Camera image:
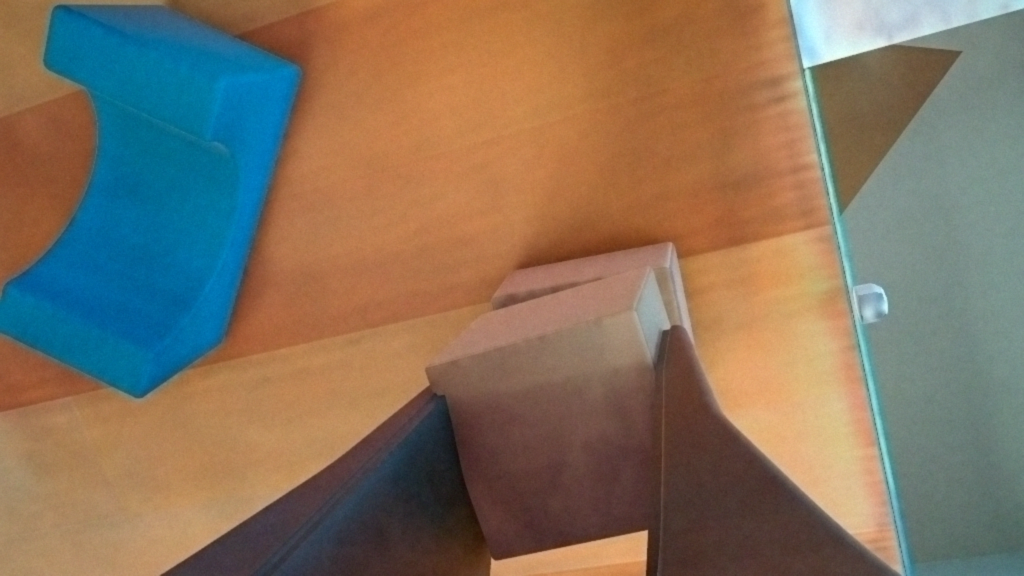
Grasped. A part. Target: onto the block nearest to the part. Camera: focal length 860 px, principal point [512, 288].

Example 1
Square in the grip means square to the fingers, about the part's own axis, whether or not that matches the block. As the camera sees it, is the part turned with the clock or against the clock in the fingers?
against
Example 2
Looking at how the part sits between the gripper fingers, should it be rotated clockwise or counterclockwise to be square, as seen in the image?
Clockwise
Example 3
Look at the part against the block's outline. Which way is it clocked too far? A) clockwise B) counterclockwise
B
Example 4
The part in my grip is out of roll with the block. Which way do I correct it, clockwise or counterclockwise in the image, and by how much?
Clockwise, by 6°.
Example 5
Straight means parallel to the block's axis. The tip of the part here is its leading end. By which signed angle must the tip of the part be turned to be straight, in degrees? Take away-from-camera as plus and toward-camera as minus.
-5°
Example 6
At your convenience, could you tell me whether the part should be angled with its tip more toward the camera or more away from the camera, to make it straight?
Toward
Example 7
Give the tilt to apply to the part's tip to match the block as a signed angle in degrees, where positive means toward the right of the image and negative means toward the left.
-2°
